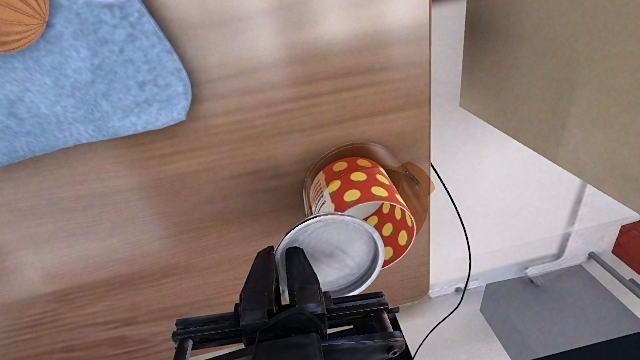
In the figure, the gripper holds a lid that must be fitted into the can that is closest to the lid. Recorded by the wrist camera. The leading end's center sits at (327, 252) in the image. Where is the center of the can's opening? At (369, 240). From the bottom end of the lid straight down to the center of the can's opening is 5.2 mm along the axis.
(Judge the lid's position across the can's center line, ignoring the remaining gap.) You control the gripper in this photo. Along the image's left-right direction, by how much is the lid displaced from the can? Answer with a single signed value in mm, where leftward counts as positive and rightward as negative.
+27 mm
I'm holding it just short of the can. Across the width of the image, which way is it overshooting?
To the left.
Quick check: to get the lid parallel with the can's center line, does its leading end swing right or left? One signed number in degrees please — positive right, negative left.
1
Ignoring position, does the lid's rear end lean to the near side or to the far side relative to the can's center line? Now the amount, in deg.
near side, 5 degrees
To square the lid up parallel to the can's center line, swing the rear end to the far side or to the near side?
far side
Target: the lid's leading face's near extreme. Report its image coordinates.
(313, 214)
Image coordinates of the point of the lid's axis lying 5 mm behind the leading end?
(328, 257)
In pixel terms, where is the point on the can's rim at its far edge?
(377, 270)
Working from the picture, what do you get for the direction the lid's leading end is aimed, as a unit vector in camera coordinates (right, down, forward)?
[-0.15, -0.46, 0.87]
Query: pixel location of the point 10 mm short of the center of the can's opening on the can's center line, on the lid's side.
(373, 251)
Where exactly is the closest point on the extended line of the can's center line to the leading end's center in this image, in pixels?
(371, 246)
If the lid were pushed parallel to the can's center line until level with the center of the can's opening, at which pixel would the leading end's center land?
(326, 246)
